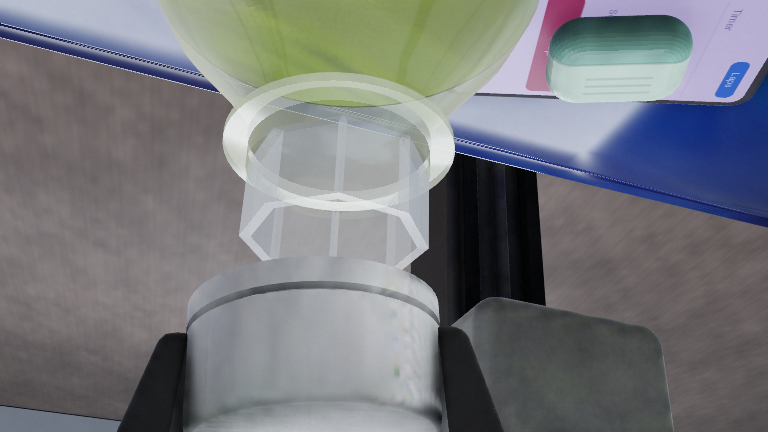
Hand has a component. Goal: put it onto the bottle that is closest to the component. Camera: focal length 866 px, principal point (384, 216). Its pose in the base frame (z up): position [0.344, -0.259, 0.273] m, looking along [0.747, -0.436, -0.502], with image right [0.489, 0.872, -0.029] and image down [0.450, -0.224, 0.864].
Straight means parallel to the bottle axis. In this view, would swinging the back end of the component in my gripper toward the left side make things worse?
No
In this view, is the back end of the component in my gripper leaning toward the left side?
No
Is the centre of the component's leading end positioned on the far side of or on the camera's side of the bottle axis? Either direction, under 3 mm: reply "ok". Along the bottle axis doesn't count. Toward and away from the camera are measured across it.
ok
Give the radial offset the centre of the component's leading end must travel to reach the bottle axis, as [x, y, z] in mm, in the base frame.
[1.0, 1.4, 0.0]
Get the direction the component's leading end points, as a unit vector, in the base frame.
[-0.04, -0.06, -1.00]
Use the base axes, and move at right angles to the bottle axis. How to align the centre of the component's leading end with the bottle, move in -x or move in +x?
+x
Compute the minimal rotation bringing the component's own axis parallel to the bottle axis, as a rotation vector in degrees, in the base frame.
[3, -3, 0]
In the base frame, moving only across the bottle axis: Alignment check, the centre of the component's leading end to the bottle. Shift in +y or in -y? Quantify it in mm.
+y, 1.4 mm
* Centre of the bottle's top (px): (333, 241)
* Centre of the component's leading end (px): (314, 312)
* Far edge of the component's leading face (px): (312, 356)
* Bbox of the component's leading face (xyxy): [188, 256, 438, 356]
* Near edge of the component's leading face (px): (317, 255)
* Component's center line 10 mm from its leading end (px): (315, 390)
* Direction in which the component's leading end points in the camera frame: [-0.04, -0.87, 0.49]
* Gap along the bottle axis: 10.2 mm
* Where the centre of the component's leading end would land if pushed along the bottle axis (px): (319, 240)
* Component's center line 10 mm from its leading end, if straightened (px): (308, 389)
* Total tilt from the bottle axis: 4°
